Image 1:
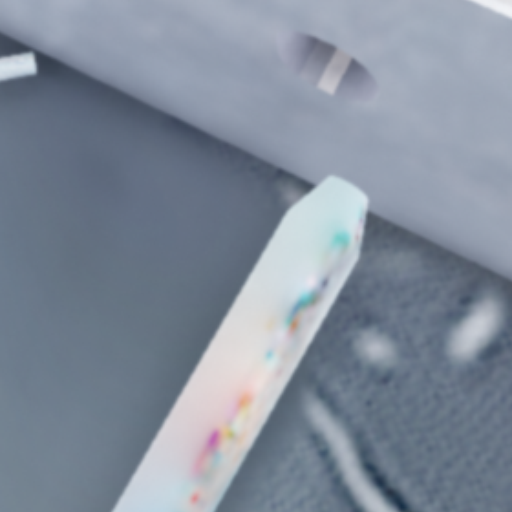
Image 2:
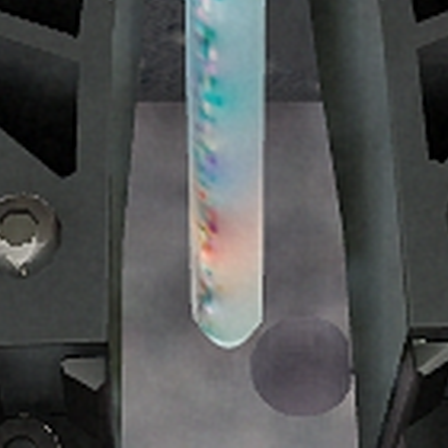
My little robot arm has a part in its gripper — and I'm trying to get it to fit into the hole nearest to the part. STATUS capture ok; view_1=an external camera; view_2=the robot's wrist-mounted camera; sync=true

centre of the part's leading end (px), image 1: (348, 188)
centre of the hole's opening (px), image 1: (324, 66)
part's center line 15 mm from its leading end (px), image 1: (262, 339)
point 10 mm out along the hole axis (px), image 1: (274, 158)
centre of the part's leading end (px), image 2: (229, 329)
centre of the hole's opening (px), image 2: (303, 366)
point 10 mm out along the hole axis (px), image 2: (299, 323)
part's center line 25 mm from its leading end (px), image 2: (227, 191)
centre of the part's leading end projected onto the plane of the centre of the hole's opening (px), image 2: (235, 369)
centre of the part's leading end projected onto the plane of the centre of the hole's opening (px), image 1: (395, 97)
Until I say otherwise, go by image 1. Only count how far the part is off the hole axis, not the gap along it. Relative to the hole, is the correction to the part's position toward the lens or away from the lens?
Away from the lens
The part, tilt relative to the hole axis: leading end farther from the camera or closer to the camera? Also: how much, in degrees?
5° closer
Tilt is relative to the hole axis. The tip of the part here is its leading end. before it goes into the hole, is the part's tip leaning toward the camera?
yes
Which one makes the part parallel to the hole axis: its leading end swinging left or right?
left
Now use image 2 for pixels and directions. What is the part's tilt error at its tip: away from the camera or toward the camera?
The tip is off by 4° toward the camera.
